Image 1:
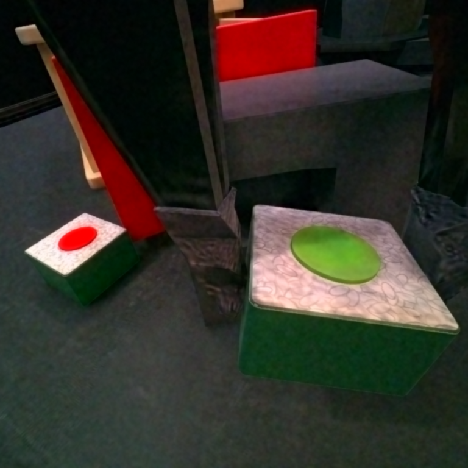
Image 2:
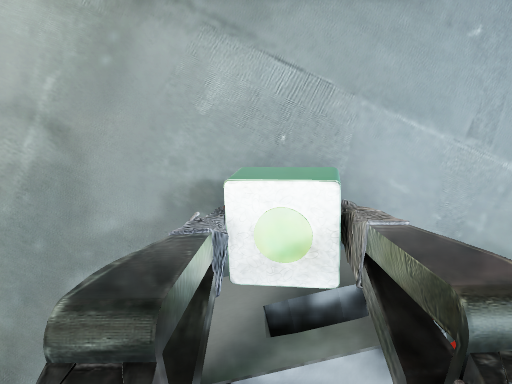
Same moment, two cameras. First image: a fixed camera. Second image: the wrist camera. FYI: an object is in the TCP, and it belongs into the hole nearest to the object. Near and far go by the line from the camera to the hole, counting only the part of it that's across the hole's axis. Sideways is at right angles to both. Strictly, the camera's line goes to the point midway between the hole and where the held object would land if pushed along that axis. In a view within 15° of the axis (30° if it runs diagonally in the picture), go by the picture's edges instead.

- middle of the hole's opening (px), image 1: (271, 211)
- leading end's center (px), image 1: (311, 243)
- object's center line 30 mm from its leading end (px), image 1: (332, 326)
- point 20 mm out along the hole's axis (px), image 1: (287, 251)
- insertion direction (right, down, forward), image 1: [-0.12, -0.60, 0.79]
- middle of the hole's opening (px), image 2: (318, 308)
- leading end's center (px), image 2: (286, 273)
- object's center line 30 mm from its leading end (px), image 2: (284, 192)
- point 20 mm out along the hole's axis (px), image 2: (307, 256)
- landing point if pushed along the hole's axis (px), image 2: (294, 309)
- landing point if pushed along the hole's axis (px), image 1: (297, 215)

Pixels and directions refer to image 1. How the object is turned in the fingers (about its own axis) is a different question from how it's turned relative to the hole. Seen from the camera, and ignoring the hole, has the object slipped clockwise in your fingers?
Yes

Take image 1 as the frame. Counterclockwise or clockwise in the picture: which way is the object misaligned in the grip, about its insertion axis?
clockwise

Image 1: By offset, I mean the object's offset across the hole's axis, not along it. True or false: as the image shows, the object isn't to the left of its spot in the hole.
True

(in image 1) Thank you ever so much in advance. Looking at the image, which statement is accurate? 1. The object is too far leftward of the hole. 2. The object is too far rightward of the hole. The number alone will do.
2

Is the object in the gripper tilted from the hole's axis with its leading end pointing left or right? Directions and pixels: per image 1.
right

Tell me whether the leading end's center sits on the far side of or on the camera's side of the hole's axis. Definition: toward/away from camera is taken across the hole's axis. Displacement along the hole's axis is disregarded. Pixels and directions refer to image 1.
far side

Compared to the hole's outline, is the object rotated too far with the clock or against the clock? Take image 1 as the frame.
with

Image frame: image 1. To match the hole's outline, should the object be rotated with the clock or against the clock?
against

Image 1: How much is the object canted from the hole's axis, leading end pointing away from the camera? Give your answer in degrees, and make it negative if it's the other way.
+8
